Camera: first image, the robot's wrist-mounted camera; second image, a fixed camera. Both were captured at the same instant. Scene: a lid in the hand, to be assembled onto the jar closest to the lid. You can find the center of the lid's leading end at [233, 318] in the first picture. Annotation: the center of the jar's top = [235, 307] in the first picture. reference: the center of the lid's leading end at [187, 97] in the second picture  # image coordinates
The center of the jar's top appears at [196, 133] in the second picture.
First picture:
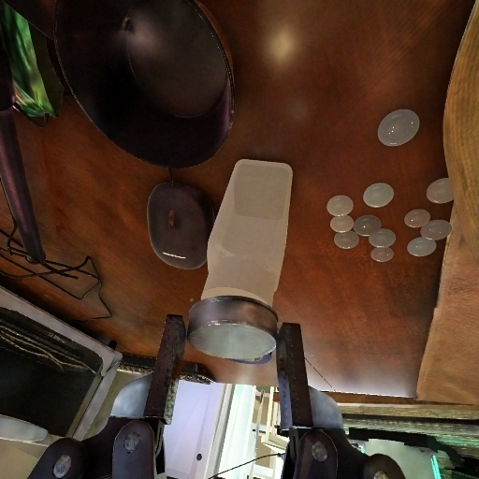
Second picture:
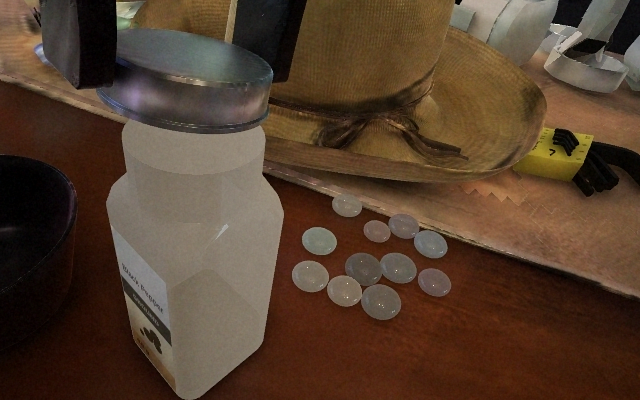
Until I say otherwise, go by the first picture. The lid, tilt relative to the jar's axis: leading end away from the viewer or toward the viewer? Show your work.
Leading end at [233, 318]
10 mm back along its center line: [232, 338]
If it were straight, that would be at [228, 338]
The difference has a component of 0.3 px toward the viewer
At about 0.78 px/mm, that's 0.3 / 0.78 = 0.4 mm
Its rear end leans asin(0.4 / 10) = 2° that way, so its leading end points away from the viewer
Answer: Away
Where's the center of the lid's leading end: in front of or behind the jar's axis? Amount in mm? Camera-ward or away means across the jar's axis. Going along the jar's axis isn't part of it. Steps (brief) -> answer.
The first picture: leading end at [233, 318], jar at [235, 307]
The second picture: leading end at [187, 97], jar at [196, 133]
Let g be the gap along the axis, d the offset away from the first picture's camera, and s the offset to the right in the first picture
s ≈ 0.2 mm
In the first picture it looks 5.4 mm out along the axis: 0.9 g + 0.44 d = 5.4
In the second picture it looks 9.3 mm out along the axis: 0.86 g - 0.46 d + 0.24 s = 9.3
Solving: g = 8.3 mm, d = -4.6 mm
Answer: In front, 4.6 mm
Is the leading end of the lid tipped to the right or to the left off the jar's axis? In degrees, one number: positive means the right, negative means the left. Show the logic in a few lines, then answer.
Leading end at [233, 318]
10 mm back along its center line: [232, 338]
If it were straight, that would be at [228, 338]
The difference has a component of 3.2 px to the right
At about 2.16 px/mm, that's 3.2 / 2.16 = 1.5 mm
Its rear end leans asin(1.5 / 10) = 9° that way, so its leading end points to the left
Answer: -9
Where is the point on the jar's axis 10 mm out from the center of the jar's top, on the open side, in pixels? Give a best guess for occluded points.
[231, 325]
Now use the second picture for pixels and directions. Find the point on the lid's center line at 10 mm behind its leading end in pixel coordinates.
[190, 60]
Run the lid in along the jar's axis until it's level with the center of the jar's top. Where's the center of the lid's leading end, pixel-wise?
[189, 125]
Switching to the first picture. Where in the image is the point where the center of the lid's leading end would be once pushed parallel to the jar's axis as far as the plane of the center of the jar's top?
[236, 303]
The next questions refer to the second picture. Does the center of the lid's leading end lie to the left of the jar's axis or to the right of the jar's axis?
Left
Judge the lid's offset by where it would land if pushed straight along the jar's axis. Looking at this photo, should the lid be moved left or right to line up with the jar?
It should be moved right.
